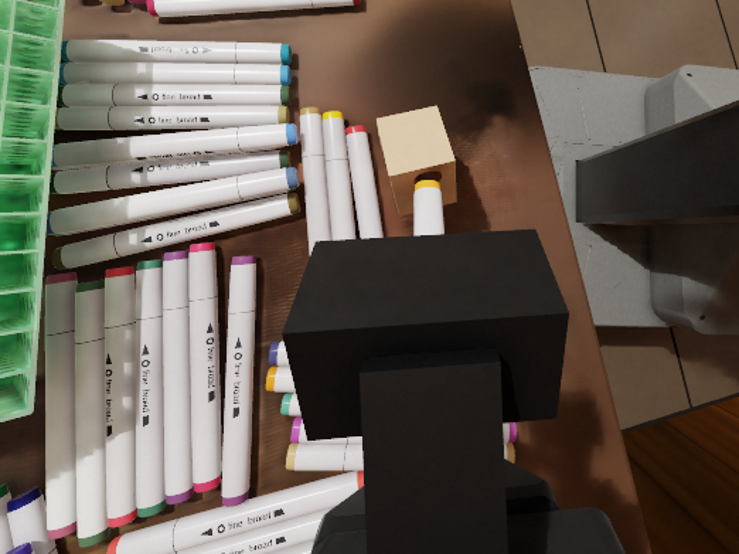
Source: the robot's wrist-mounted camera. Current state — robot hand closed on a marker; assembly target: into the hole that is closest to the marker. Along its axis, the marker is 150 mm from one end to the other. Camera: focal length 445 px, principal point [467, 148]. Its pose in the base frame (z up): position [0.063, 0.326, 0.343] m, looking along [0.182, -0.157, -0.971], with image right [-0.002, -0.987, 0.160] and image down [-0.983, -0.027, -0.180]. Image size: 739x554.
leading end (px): [427, 185]
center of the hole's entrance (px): [428, 178]
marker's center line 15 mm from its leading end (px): [428, 208]
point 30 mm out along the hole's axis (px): [440, 223]
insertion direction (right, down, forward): [-0.28, -0.78, 0.57]
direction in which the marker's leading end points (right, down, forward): [-0.09, -0.79, 0.60]
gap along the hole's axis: 6.6 mm
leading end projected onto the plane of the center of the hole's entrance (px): [424, 175]
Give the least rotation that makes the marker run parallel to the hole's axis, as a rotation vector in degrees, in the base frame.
[5, 1, 10]
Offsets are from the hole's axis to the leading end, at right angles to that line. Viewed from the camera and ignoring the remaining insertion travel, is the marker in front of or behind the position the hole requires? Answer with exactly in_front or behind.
in_front
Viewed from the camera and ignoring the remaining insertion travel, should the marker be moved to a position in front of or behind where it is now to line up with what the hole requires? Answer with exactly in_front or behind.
behind
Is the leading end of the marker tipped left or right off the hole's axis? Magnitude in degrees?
11° right
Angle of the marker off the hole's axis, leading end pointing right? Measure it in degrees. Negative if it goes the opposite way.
11
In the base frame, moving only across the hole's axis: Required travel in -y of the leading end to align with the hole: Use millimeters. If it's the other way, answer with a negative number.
2.2
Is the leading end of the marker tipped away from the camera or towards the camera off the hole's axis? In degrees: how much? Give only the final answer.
2° away
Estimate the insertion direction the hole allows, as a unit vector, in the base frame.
[0.87, 0.21, -0.46]
